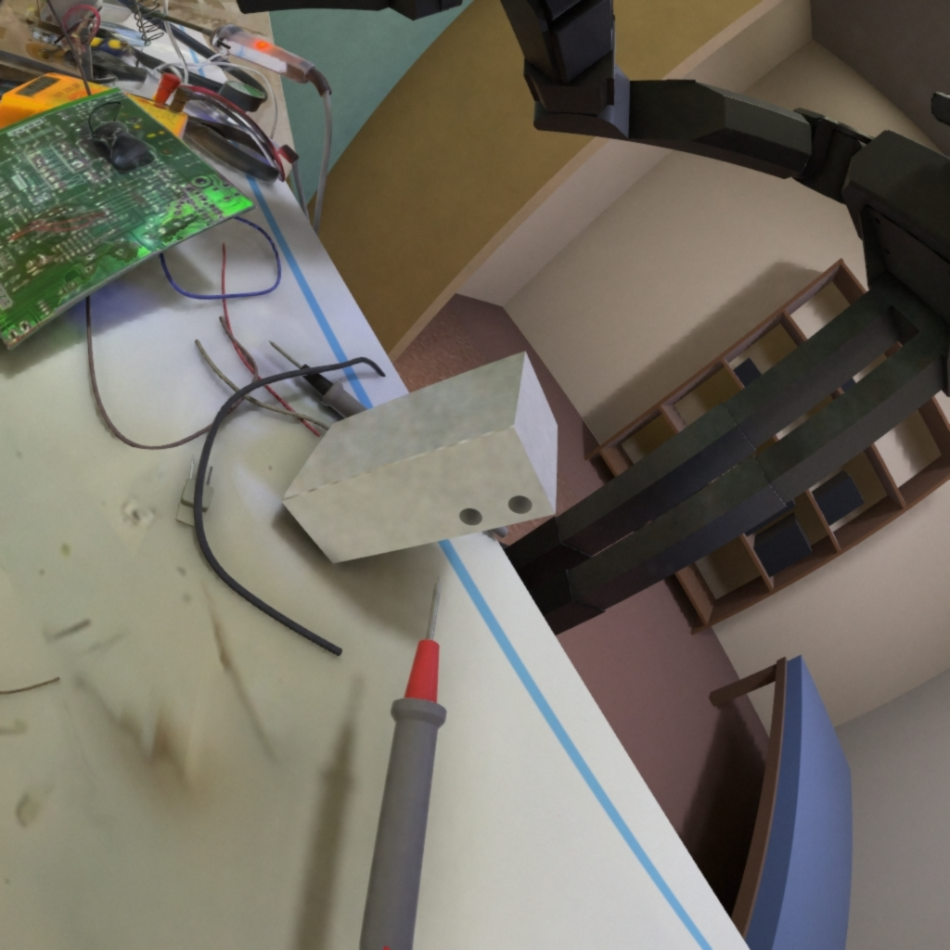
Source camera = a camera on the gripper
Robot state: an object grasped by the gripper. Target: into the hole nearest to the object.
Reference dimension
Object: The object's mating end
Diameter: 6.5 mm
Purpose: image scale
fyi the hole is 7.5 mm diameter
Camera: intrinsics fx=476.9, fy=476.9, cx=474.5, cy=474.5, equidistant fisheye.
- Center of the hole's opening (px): (470,517)
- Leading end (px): (439,575)
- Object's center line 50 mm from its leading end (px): (413,745)
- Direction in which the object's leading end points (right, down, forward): [0.09, -0.69, 0.72]
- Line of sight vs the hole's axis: 44 degrees
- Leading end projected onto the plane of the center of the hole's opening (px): (454,518)
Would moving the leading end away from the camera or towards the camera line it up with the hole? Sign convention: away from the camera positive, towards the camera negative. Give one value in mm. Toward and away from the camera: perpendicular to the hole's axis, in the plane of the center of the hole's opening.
-2.2
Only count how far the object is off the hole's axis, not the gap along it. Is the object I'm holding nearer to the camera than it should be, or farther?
It's farther than it should be.
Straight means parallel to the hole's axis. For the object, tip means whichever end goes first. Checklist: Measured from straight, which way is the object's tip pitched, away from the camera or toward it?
The tip is pitched 5° toward the camera.
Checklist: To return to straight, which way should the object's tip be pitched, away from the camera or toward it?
The tip should be pitched 5° away from the camera.
